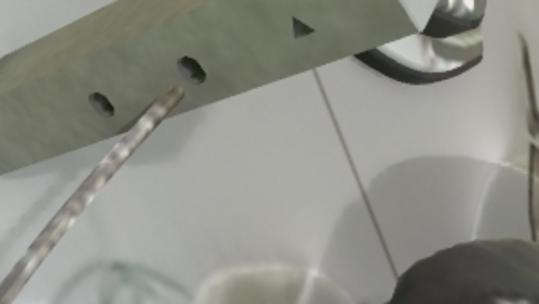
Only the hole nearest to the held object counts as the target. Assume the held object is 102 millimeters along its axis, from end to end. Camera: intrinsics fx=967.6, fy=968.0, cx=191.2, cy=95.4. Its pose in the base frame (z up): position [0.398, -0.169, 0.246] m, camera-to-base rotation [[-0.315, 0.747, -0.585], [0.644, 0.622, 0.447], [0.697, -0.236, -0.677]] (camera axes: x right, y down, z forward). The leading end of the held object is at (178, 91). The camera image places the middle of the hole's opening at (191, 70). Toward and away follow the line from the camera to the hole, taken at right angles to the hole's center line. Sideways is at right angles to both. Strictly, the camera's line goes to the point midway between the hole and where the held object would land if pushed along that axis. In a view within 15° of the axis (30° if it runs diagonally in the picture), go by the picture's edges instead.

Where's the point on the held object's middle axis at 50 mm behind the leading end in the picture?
(58, 245)

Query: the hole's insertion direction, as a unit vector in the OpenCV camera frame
[0.45, -0.59, 0.67]

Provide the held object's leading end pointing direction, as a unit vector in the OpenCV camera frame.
[0.45, -0.60, 0.66]

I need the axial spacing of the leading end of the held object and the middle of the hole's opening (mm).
5.0 mm

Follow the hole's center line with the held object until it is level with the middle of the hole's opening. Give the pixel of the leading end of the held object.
(187, 78)

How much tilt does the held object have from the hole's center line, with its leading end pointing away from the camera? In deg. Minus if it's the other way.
-1

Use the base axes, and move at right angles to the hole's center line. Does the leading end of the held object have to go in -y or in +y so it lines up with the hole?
-y

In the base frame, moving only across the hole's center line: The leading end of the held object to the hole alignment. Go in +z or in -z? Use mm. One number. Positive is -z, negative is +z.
-2.3

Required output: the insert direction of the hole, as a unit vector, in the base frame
[-0.98, 0.22, 0.00]

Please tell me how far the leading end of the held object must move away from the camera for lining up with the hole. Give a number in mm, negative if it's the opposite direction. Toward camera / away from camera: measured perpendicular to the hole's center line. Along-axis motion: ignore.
-2.7

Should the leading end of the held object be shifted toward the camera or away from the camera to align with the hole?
toward

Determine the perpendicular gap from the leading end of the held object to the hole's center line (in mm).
2.7 mm
